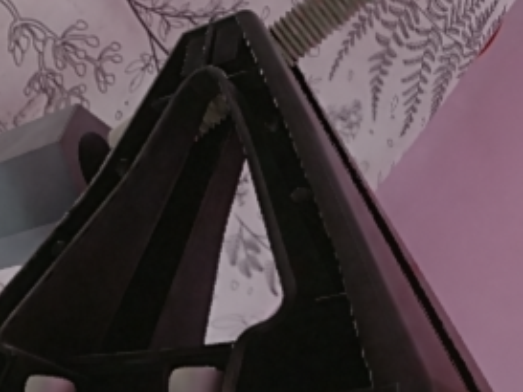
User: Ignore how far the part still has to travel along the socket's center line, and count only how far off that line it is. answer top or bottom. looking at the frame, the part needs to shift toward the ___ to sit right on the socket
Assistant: top
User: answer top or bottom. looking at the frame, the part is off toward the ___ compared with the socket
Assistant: bottom
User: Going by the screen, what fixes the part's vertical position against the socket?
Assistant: Bring it higher
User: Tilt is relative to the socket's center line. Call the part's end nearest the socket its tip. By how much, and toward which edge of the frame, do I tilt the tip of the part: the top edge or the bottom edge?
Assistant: 17.0° toward the top edge
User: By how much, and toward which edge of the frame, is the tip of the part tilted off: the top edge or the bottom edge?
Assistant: 17.0° toward the bottom edge
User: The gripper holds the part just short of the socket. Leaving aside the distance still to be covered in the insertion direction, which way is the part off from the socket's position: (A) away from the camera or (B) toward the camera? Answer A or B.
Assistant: B
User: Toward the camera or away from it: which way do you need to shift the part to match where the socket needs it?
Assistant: Away
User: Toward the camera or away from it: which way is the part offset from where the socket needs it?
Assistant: Toward
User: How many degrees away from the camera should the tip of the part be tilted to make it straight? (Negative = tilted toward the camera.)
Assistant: 8.4°
